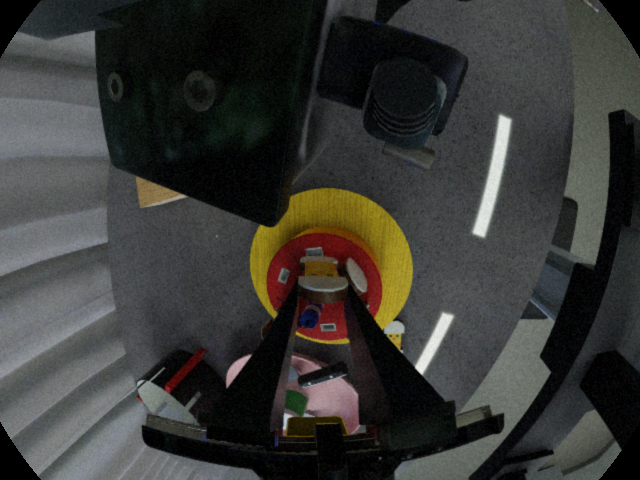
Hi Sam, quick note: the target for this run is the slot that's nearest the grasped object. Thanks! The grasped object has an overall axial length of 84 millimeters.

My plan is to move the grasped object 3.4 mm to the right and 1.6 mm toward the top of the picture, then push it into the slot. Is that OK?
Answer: No. That move goes the wrong way. Swing the grasped object's rear end 15° to the left and 3° toward the bottom of the picture, pivoting on its leading end. Roll it 12° anticlockwise, as seen from its rear end. Move the grasped object 3.4 mm to the left and 1.6 mm toward the top of the picture. Then push it straight in.
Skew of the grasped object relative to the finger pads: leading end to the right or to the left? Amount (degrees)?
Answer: 0°
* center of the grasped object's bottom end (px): (316, 256)
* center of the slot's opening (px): (314, 252)
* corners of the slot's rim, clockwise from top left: (306, 249), (320, 248), (321, 255), (308, 256)
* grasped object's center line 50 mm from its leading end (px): (320, 275)
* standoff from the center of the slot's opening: 5.4 mm
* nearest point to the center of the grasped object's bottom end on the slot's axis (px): (312, 254)
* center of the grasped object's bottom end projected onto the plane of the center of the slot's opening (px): (318, 254)
